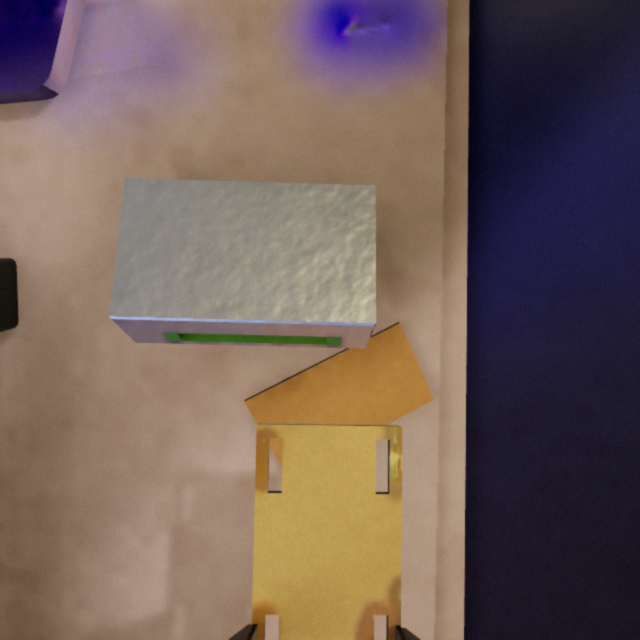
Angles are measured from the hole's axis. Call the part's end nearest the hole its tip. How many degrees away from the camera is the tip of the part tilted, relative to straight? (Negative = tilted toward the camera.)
-12°
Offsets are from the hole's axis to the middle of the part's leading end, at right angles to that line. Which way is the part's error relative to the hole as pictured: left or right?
Right
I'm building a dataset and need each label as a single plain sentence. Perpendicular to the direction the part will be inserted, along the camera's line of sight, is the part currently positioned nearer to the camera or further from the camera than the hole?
It is positioned nearer to the camera.
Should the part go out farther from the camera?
Yes
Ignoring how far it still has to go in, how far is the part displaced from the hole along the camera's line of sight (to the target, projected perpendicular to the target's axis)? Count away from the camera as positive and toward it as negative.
-11.5 mm
